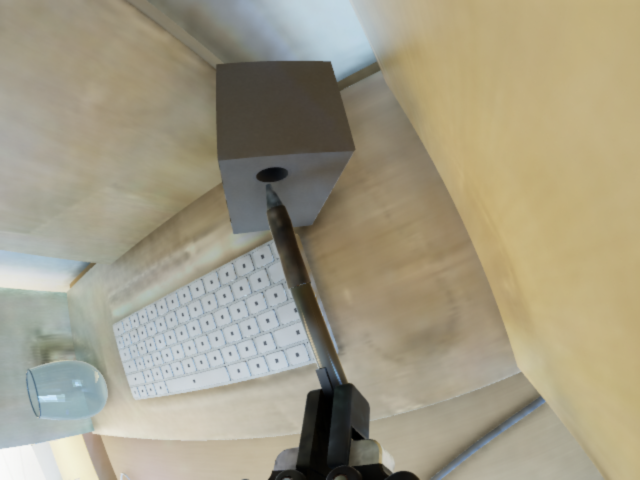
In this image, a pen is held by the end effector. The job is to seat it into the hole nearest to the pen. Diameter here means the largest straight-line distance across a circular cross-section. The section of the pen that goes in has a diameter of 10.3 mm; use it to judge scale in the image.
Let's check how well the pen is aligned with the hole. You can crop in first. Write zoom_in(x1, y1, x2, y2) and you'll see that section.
zoom_in(210, 140, 340, 270)
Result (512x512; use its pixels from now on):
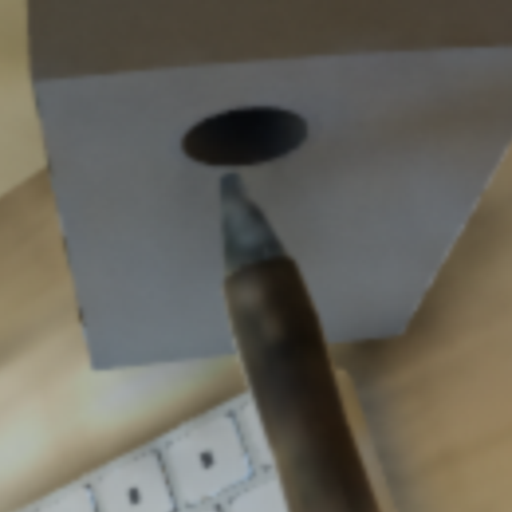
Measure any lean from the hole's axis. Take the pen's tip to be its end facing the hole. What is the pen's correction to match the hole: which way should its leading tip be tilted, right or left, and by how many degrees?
Right, 9 degrees
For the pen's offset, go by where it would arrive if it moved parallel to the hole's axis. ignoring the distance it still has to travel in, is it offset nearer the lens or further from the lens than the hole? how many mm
further from the lens, 5.4 mm
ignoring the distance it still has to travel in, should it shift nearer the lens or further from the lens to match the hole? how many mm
nearer the lens, 5.4 mm
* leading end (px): (228, 176)
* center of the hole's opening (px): (245, 138)
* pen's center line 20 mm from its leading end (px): (276, 327)
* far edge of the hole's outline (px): (248, 165)
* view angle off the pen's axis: 66°
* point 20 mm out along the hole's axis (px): (268, 296)
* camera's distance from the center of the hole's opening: 14.5 cm
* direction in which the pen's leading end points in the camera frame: [-0.33, -0.93, 0.19]
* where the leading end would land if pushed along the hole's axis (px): (226, 160)
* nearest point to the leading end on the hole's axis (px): (247, 154)
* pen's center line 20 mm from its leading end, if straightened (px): (250, 332)
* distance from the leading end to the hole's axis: 6.0 mm
